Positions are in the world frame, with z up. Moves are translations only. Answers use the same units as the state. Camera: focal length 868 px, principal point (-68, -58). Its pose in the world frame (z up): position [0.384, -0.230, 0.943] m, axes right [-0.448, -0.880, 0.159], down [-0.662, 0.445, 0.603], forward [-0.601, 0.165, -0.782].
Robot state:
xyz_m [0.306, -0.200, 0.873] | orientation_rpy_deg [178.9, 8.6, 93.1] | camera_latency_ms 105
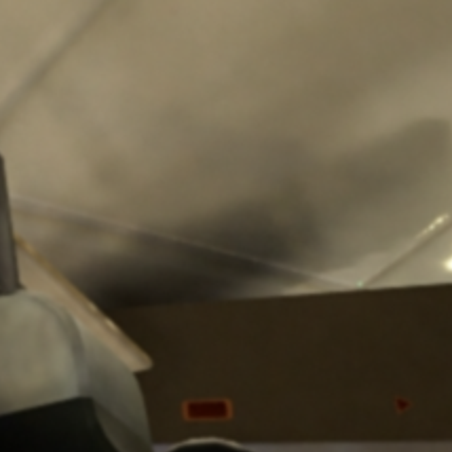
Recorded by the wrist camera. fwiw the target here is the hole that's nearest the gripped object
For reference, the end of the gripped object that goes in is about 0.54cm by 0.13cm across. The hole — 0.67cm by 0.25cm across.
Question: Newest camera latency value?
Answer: 105 ms

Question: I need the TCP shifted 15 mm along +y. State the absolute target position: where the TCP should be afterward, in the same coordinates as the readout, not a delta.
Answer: [0.306, -0.185, 0.873]

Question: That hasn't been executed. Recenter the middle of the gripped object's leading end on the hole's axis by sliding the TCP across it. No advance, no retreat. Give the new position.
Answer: [0.306, -0.207, 0.880]
